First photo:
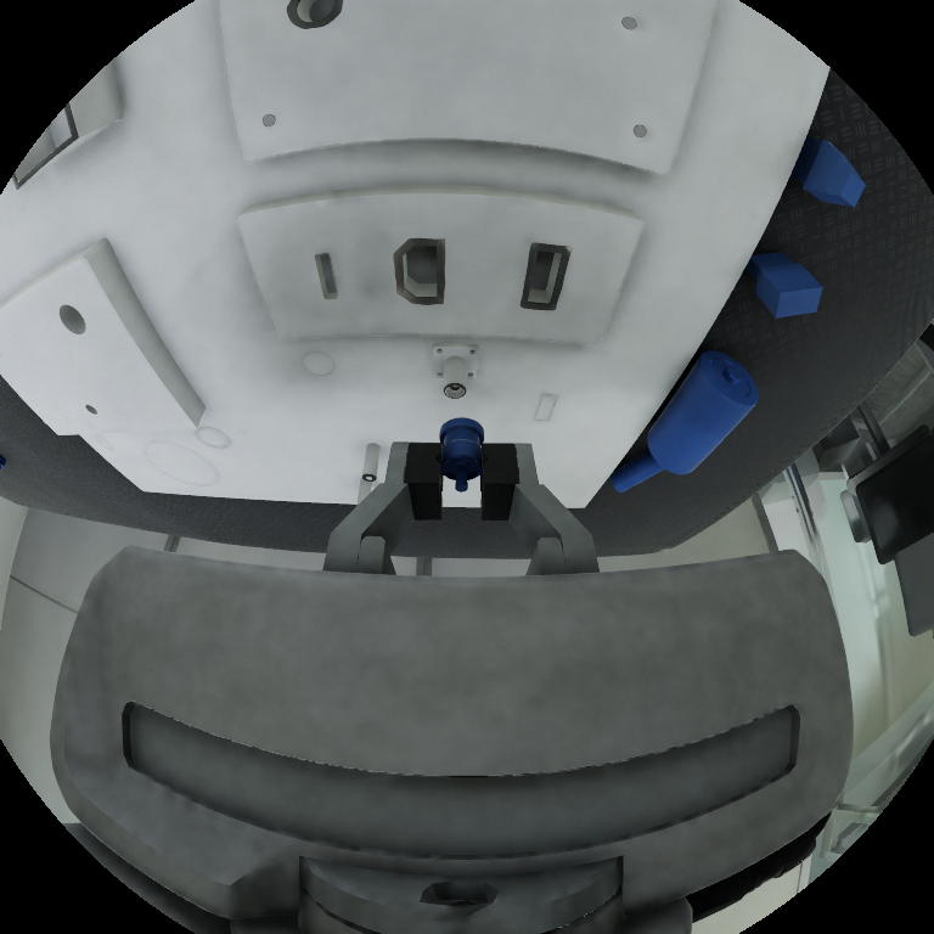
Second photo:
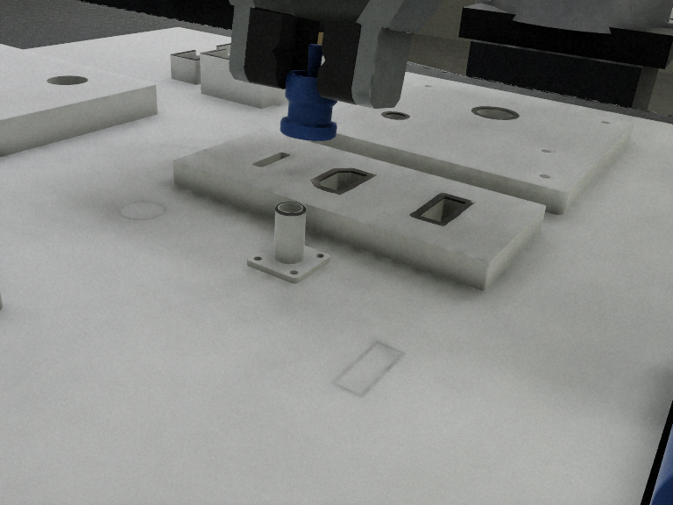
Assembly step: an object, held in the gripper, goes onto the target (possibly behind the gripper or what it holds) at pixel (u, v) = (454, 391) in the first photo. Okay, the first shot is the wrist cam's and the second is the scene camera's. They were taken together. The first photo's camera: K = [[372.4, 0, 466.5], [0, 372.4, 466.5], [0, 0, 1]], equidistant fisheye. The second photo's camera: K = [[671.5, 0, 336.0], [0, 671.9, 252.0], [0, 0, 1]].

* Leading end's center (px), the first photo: (461, 431)
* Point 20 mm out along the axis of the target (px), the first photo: (454, 436)
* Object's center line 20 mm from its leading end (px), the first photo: (461, 482)
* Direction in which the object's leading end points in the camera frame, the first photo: [0.00, -0.81, 0.59]
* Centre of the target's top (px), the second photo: (290, 207)
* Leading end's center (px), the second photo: (307, 134)
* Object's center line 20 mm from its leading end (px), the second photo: (315, 54)
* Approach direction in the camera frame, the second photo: [-0.06, 0.88, 0.46]
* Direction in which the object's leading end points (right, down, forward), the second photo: [-0.11, 0.92, 0.37]
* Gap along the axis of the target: 20.2 mm
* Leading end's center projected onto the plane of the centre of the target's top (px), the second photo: (304, 206)
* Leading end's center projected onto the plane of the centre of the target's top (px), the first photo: (462, 386)
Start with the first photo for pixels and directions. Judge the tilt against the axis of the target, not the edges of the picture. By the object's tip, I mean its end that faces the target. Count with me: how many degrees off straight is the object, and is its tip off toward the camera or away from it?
6 degrees, away from the camera.
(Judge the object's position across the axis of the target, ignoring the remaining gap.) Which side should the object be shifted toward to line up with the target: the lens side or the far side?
the far side
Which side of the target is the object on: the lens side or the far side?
the lens side
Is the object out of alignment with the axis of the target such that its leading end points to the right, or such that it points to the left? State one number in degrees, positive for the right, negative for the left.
0
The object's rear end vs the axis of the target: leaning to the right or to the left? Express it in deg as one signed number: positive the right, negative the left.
0
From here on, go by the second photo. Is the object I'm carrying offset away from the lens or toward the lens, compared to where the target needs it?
It's offset away from the lens.
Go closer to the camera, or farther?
Closer.
